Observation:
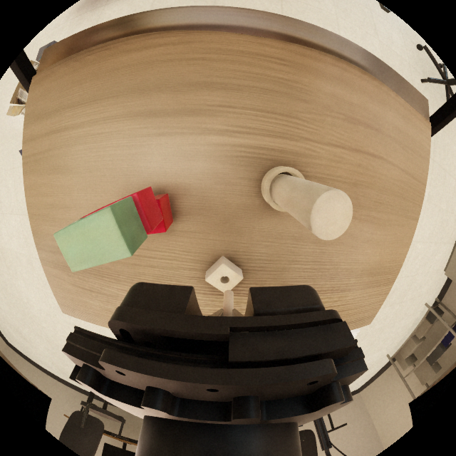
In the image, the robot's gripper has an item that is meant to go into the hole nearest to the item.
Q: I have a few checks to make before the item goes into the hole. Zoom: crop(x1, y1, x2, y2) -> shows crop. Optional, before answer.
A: crop(180, 250, 280, 350)
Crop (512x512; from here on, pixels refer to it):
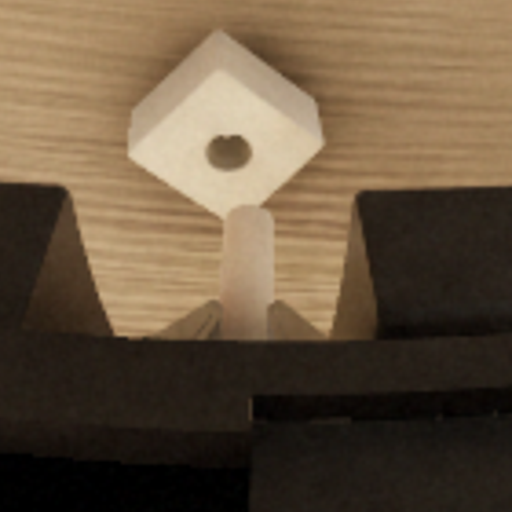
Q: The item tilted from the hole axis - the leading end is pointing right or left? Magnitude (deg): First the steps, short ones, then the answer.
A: Leading end at (249, 221)
20 mm back along its center line: (246, 298)
If it were straight, that would be at (255, 297)
The difference has a component of 8.6 px left
At about 6.05 px/mm, that's 8.6 / 6.05 = 1.4 mm
Its tail end leans asin(1.4 / 20) = 4° that way, so its leading end points right
Final answer: 4 deg right
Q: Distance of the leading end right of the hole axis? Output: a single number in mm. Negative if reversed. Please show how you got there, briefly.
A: Leading end at (249, 221), hole at (228, 153)
Gap along the axis ≈ 24.1 mm
Pushed straight in, it lands at (243, 145)
Its miss has a component of 14.7 px right
Scale that way ≈ 4.92 px/mm
Offset = 14.7 / 4.92 = 3.0 mm
Final answer: +3.0
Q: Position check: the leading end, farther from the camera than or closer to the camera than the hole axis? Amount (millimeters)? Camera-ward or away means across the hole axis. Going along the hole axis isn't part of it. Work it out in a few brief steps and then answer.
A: Leading end at (249, 221), hole at (228, 153)
Gap along the axis ≈ 24.1 mm
Pushed straight in, it lands at (243, 145)
Its miss has a component of 7.5 px closer to the camera
Scale that way ≈ 3.92 px/mm
Offset = 7.5 / 3.92 = 1.9 mm
Final answer: 1.9 mm closer
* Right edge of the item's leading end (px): (273, 221)
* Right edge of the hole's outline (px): (252, 152)
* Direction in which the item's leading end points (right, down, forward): [0.02, -0.36, 0.93]
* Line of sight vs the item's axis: 41 deg
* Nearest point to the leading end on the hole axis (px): (233, 230)
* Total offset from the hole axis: 3.5 mm
